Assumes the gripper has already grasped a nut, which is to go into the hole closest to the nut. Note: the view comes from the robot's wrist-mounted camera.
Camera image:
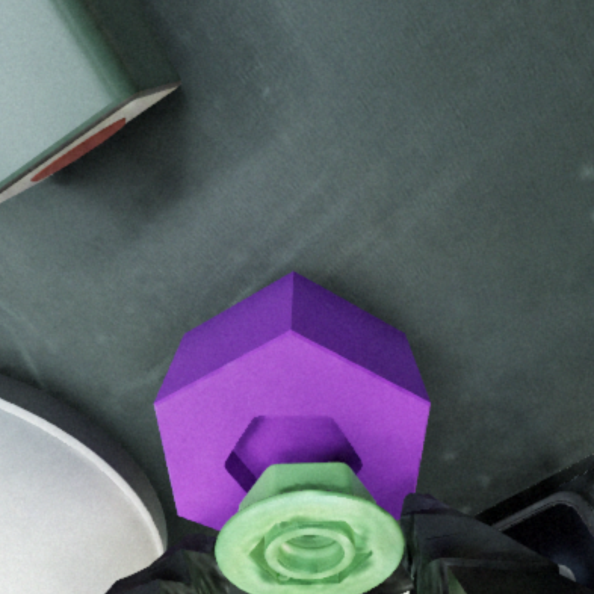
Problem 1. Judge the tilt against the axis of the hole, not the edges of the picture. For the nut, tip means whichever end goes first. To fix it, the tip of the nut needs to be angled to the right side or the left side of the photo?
It needs to be angled to the right side.
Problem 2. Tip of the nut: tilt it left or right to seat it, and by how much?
Right by 2°
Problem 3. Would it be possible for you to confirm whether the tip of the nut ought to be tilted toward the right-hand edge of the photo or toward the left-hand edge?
It ought to be tilted toward the right-hand edge.
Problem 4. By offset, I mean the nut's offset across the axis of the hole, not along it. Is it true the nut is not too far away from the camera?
No
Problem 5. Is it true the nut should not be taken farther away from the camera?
Yes
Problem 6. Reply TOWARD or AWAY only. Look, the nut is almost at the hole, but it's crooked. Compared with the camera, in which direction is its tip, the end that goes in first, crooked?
TOWARD
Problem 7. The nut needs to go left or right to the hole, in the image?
Left
